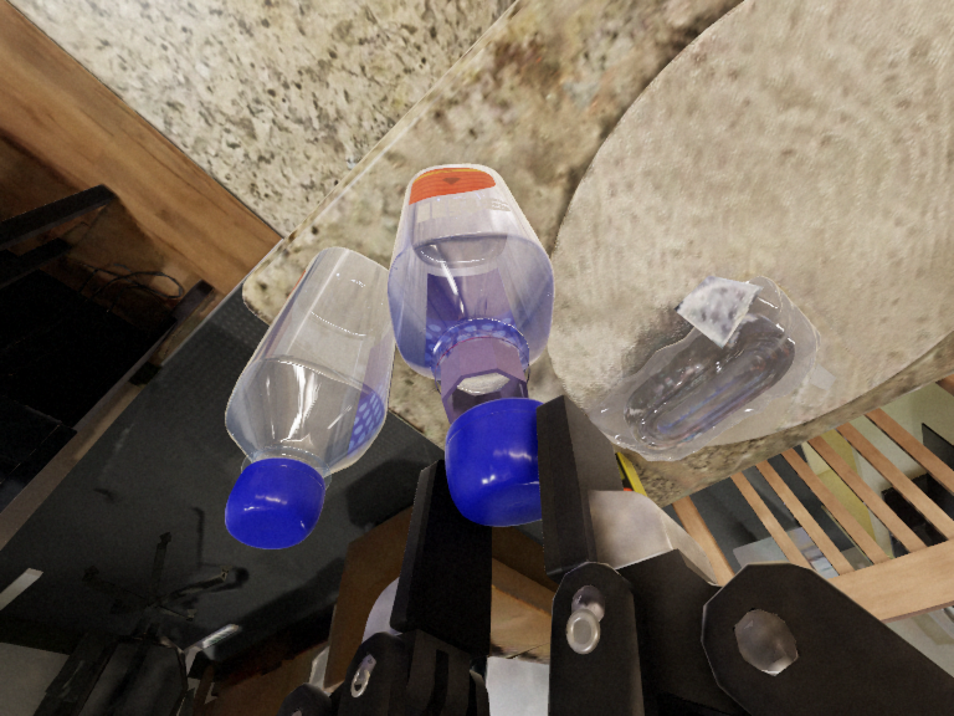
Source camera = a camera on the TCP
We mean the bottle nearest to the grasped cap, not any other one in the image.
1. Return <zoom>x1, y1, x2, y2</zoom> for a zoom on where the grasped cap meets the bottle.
<zoom>340, 310, 600, 570</zoom>
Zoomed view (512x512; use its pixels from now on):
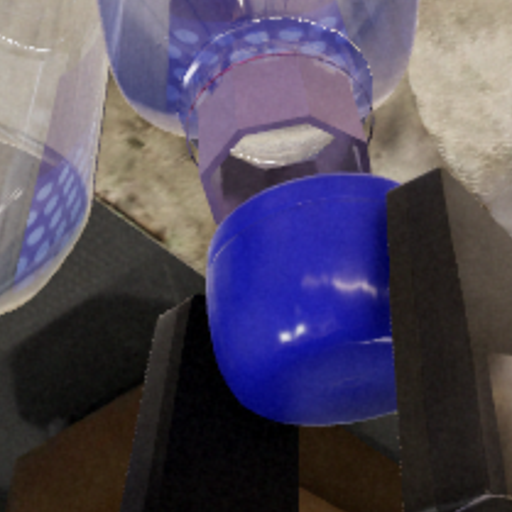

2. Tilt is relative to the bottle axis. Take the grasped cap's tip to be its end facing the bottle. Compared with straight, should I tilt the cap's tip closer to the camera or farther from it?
Farther from the camera.

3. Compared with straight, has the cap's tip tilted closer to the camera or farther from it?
Closer to the camera.

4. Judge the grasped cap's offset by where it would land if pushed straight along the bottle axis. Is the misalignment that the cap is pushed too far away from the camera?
No

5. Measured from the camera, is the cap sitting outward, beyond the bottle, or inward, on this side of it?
Inward

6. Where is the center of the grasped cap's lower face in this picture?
(322, 238)

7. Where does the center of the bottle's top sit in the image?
(288, 185)

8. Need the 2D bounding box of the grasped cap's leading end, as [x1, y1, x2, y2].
[207, 167, 434, 296]

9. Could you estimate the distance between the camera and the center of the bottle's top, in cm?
11.7 cm

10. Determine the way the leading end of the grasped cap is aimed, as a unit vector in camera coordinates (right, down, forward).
[-0.12, -0.73, 0.68]

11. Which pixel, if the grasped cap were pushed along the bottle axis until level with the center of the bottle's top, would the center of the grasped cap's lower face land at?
(310, 176)
